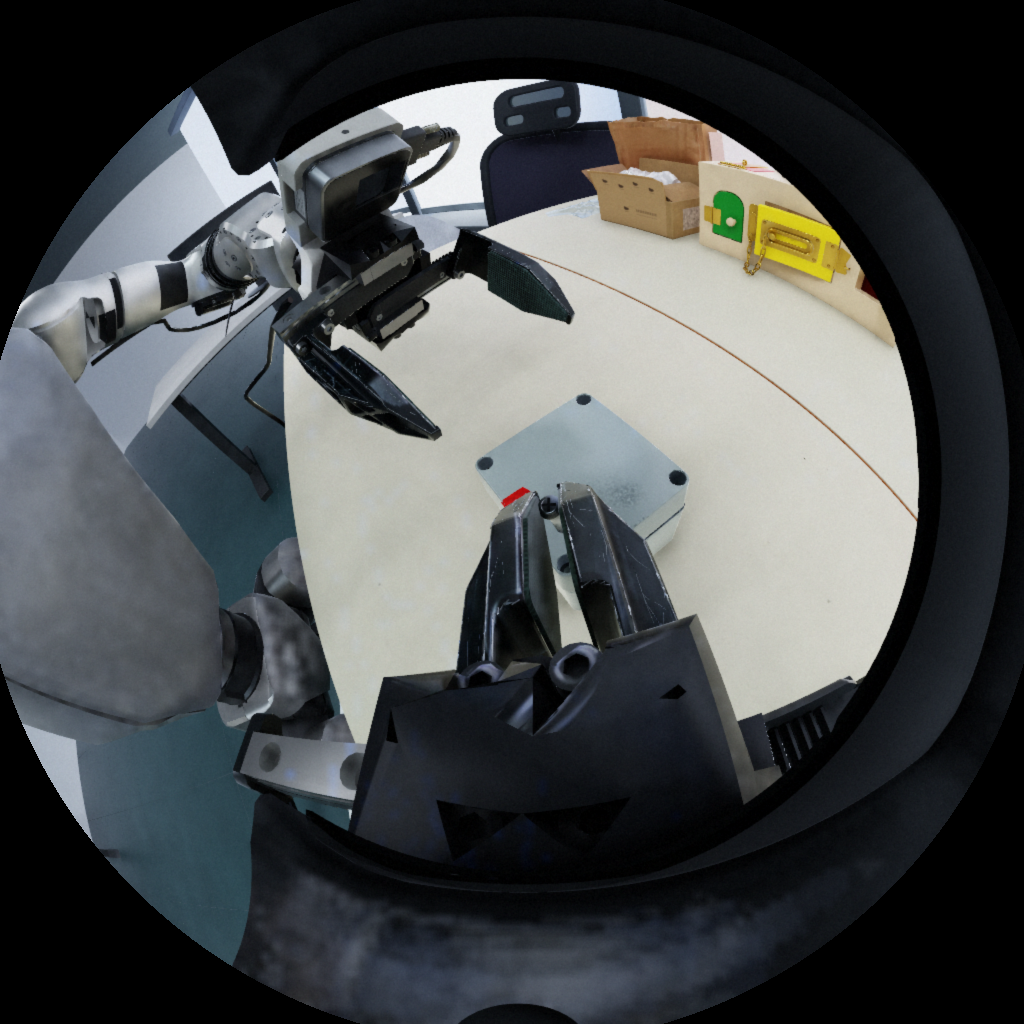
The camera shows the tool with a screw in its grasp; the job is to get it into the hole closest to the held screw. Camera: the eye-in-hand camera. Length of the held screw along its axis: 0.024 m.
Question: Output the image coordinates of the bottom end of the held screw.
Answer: (563, 528)
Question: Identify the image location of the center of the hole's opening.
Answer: (566, 563)
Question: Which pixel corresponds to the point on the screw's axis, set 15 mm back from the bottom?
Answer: (554, 514)
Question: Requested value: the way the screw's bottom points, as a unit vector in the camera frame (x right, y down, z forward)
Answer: [0.30, 0.32, 0.90]
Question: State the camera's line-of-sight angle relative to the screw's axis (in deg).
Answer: 19
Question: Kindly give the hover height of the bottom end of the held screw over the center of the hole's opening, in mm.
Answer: 25.7
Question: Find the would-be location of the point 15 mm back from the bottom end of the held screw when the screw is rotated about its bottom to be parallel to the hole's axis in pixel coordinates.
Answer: (557, 506)
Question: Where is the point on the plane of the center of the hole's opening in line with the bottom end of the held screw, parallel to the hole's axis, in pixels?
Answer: (570, 556)
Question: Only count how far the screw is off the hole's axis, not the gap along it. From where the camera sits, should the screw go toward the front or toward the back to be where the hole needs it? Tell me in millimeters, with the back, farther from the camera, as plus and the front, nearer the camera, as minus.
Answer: -2.3 mm
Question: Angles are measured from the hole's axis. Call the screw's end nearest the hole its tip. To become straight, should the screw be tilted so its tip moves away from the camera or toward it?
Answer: It should be tilted so its tip moves toward the camera.
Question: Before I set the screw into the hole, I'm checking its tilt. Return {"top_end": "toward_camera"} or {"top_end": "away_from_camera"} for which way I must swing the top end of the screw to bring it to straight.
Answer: {"top_end": "away_from_camera"}
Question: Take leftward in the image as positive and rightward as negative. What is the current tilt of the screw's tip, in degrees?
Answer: -5°
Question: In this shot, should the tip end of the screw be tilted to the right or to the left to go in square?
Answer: It should be tilted to the left.
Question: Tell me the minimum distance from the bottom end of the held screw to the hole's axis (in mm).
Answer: 3.1
